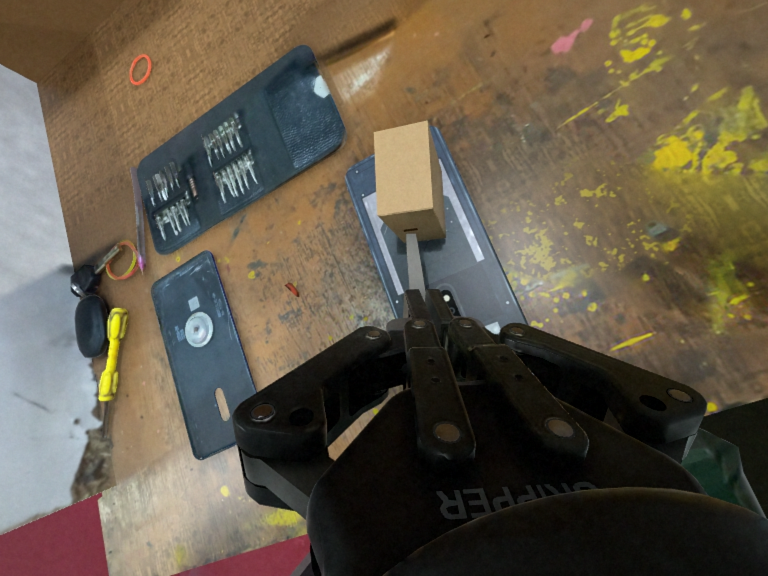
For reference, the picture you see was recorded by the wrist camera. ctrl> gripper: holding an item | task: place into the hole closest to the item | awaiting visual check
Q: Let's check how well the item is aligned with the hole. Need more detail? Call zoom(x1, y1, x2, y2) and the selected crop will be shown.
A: zoom(340, 200, 440, 300)
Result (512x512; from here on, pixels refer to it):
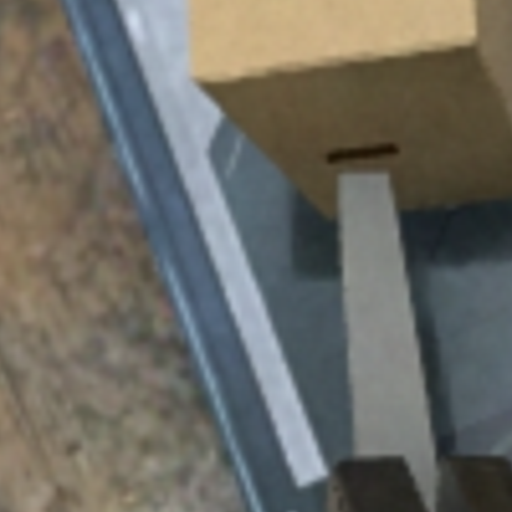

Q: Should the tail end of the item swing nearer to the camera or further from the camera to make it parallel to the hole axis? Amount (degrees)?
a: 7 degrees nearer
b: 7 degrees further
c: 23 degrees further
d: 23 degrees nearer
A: c

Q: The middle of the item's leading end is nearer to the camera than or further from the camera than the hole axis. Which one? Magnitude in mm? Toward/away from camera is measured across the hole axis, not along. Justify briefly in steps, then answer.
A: Leading end at (363, 177), hole at (359, 153)
Gap along the axis ≈ 4.9 mm
Pushed straight in, it lands at (360, 137)
Its miss has a component of 15.7 px nearer to the camera
Scale that way ≈ 2.47 px/mm
Offset = 15.7 / 2.47 = 6.4 mm
So: 6.4 mm nearer

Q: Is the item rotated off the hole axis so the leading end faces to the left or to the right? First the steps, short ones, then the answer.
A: Leading end at (363, 177)
30 mm back along its center line: (388, 393)
If it were straight, that would be at (376, 429)
The difference has a component of 13.4 px to the right
At about 8.95 px/mm, that's 13.4 / 8.95 = 1.5 mm
Its tail end leans asin(1.5 / 30) = 3° that way, so its leading end points to the left
So: Left

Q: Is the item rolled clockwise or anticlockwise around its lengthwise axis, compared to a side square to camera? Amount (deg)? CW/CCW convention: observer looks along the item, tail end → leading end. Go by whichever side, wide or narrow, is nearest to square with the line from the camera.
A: Unclear from this view: probably between 37 degrees clockwise and 2 degrees anticlockwise. I'd look again from closer, or from another side.
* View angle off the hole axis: 73 degrees
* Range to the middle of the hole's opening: 21.1 cm
